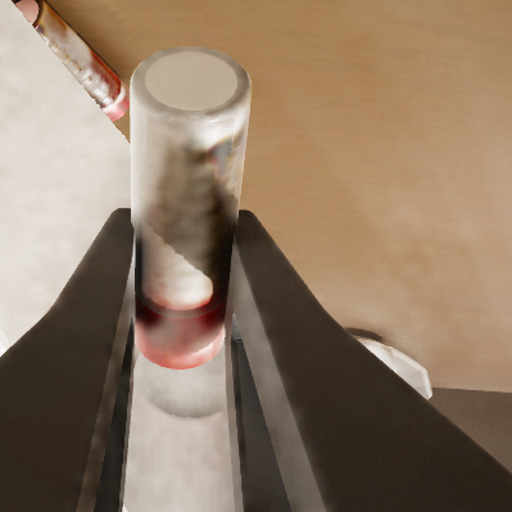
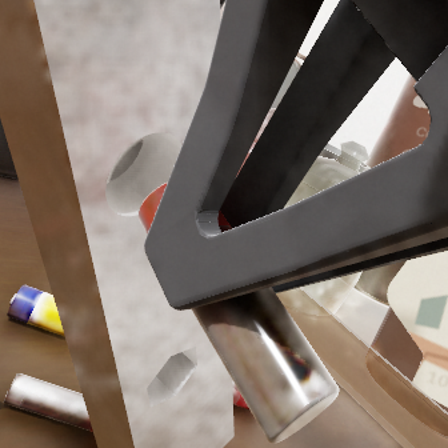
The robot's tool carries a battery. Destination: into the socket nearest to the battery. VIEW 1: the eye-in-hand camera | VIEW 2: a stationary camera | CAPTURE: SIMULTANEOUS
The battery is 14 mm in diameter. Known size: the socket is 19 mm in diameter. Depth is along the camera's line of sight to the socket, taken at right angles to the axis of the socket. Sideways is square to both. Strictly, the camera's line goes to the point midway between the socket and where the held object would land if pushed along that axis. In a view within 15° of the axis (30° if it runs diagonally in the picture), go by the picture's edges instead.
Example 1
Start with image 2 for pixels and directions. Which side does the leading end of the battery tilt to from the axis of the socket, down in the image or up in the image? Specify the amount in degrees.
Up, 18°
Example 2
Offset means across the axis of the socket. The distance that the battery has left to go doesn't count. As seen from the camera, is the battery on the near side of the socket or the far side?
far
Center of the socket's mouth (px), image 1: (189, 358)
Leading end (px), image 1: (178, 337)
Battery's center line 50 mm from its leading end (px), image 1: (191, 80)
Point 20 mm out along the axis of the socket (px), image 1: (192, 318)
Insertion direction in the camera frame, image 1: [0.01, 0.42, 0.91]
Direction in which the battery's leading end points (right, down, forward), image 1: [-0.02, 0.69, 0.72]
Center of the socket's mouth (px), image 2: (146, 174)
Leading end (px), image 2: (167, 195)
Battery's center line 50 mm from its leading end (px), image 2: (306, 417)
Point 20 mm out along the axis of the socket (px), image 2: (214, 223)
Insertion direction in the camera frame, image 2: [-0.77, -0.42, 0.48]
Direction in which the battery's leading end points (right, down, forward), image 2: [-0.58, -0.68, 0.45]
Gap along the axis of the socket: 5.6 mm
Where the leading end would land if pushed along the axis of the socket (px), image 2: (149, 183)
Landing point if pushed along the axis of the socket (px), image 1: (178, 347)
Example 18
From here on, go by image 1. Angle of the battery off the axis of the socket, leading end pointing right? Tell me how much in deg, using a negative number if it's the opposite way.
-1
